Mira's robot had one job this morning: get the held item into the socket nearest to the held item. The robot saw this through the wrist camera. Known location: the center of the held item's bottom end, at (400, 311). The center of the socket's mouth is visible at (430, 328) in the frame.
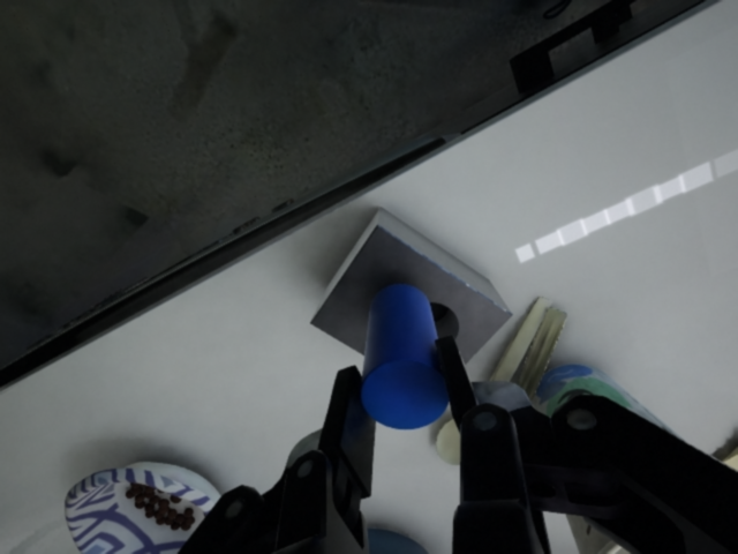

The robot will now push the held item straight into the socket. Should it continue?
No. Shift the held item 14 mm right and 18 mm away from the camera. Then push it straight in.
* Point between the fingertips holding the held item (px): (404, 372)
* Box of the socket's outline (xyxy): [401, 302, 458, 352]
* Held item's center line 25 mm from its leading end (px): (401, 339)
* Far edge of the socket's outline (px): (432, 352)
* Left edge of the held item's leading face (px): (370, 314)
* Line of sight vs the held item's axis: 29°
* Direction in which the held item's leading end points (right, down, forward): [0.06, -0.39, 0.92]
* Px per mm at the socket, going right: 1.9
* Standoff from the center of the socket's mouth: 11 mm
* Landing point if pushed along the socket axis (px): (399, 301)
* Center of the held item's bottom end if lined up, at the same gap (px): (432, 339)
